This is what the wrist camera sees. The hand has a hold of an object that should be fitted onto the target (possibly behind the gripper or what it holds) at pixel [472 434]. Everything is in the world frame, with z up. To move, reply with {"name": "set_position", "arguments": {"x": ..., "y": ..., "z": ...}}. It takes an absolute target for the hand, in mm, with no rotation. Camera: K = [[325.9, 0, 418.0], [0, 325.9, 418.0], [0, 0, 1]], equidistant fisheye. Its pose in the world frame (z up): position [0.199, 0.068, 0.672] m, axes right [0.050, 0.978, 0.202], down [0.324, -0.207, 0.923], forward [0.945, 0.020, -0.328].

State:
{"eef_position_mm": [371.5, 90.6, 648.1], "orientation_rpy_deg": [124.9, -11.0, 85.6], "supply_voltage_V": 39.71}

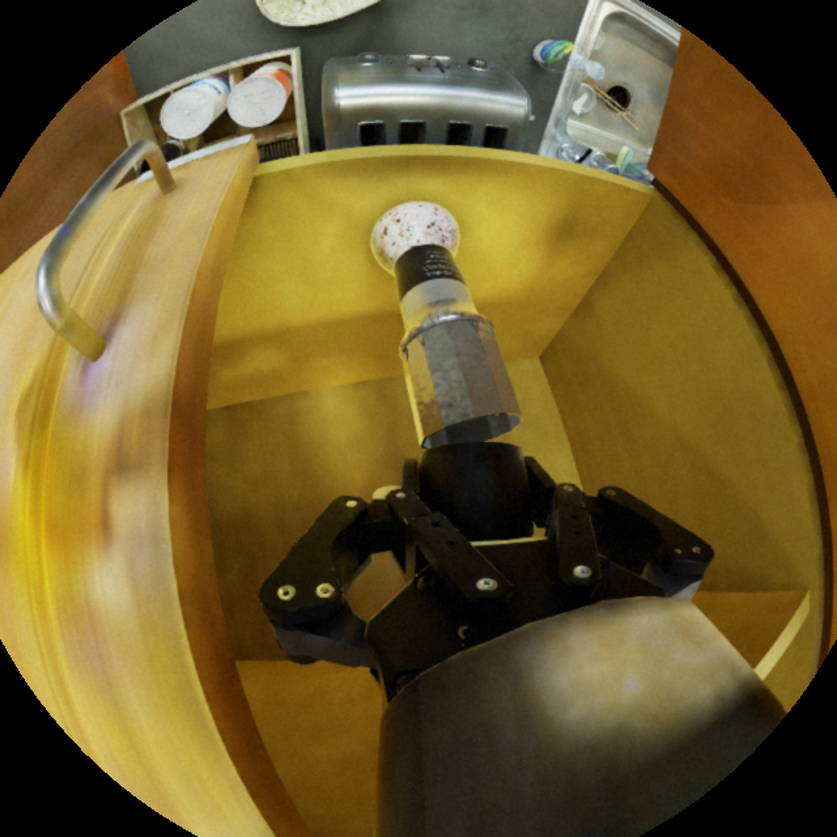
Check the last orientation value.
[124.9, -11.0, 85.6]
